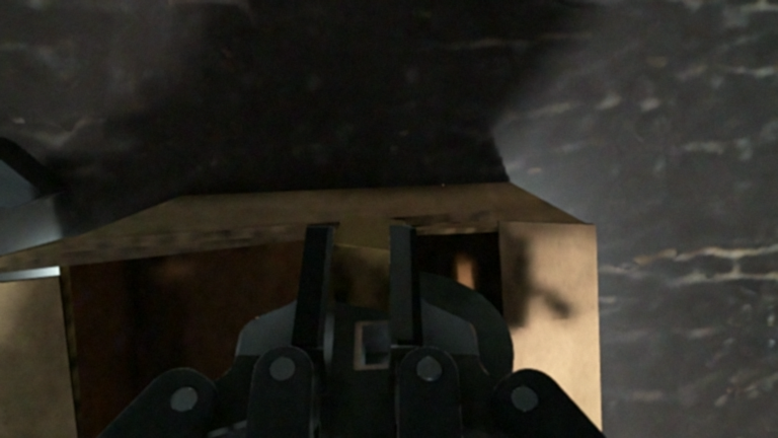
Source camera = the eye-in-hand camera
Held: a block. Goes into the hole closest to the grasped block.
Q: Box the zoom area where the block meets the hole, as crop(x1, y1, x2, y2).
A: crop(240, 170, 470, 400)
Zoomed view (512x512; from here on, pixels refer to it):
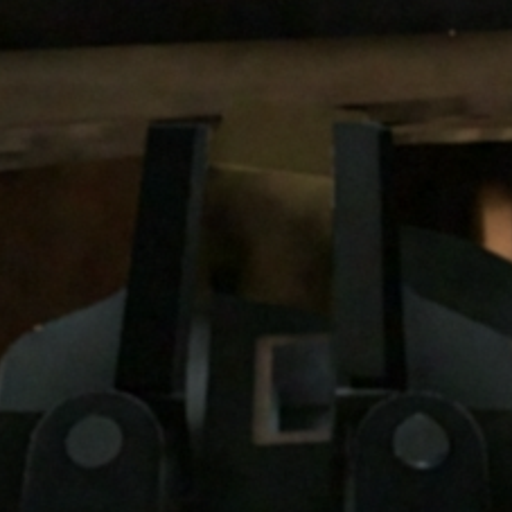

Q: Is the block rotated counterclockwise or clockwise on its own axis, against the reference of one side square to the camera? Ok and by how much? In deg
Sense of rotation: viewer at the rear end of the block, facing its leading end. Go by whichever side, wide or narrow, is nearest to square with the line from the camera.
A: 13.8° clockwise

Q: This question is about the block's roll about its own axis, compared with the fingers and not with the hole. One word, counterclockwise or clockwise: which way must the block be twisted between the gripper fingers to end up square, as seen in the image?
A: counterclockwise

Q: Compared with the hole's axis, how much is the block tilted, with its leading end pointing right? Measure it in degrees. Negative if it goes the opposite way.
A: -6.5

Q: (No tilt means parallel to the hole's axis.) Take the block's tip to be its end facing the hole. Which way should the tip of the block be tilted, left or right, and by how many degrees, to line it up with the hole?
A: Right, 6.5 degrees

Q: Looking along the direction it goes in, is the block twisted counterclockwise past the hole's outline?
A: No.
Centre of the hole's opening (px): (342, 383)
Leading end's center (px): (286, 267)
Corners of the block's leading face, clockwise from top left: (235, 218), (368, 244), (341, 321), (198, 290)
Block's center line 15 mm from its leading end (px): (291, 169)
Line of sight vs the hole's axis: 44.2°
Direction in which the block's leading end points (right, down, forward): [-0.06, 0.83, 0.55]
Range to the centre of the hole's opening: 17.1 cm
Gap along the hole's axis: 20.6 mm
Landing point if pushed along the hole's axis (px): (297, 385)
